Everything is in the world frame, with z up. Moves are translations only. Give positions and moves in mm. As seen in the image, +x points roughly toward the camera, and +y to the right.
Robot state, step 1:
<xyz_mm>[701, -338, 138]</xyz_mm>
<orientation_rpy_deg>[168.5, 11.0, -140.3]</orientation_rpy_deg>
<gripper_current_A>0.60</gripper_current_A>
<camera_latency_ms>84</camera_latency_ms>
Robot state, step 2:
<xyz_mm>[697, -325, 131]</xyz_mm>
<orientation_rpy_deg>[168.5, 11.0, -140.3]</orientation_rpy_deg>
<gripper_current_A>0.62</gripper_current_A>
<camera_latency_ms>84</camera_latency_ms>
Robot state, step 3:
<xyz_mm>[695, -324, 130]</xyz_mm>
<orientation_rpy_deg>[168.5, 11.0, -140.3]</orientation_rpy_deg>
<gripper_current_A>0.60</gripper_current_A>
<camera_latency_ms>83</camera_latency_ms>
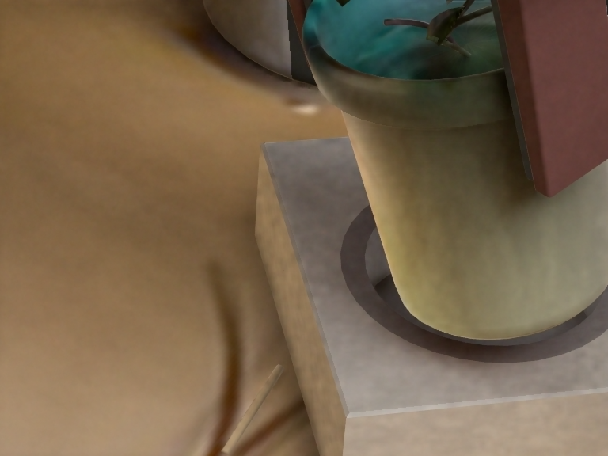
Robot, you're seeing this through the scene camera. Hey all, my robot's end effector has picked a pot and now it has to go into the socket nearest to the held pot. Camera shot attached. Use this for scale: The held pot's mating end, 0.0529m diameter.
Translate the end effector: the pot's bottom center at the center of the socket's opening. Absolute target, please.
[676, -328, 117]

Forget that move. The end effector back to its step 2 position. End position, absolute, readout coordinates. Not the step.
[697, -325, 131]
